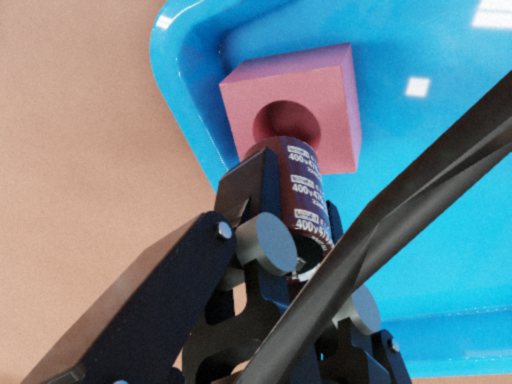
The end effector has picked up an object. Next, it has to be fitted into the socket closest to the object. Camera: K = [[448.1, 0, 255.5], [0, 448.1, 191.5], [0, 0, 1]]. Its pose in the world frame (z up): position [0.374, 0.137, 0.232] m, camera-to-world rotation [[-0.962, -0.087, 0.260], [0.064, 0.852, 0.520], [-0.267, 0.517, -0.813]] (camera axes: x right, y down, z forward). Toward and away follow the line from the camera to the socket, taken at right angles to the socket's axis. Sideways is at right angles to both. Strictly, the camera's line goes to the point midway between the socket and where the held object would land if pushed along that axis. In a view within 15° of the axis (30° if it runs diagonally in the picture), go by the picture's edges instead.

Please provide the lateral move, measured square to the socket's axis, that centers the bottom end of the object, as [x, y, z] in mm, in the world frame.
[4.1, 0.1, 0.0]
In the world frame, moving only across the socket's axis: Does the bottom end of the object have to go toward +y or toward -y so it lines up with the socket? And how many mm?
0 mm
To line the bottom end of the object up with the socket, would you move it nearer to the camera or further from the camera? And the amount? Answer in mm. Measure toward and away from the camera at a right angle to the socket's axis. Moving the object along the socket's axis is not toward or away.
2 mm further
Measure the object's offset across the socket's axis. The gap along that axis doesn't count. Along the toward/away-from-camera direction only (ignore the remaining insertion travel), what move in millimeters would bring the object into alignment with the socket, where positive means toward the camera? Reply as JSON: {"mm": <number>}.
{"mm": -2}
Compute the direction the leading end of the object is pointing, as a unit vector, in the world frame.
[0.26, -0.23, -0.94]
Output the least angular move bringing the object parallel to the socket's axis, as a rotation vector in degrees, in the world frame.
[13, 15, 0]
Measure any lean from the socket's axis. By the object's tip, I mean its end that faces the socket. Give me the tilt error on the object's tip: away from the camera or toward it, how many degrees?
Toward the camera, 6°
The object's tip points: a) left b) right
a
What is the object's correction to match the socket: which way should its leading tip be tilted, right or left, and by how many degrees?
Right, 20 degrees
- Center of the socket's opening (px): (286, 133)
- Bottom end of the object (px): (279, 165)
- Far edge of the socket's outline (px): (272, 160)
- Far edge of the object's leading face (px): (264, 191)
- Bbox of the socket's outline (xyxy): [252, 100, 320, 164]
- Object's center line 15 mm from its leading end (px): (281, 191)
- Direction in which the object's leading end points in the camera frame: [-0.02, -0.70, 0.71]
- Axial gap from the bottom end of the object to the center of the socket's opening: 32 mm
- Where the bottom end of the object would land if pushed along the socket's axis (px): (294, 133)
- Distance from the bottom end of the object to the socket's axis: 4 mm
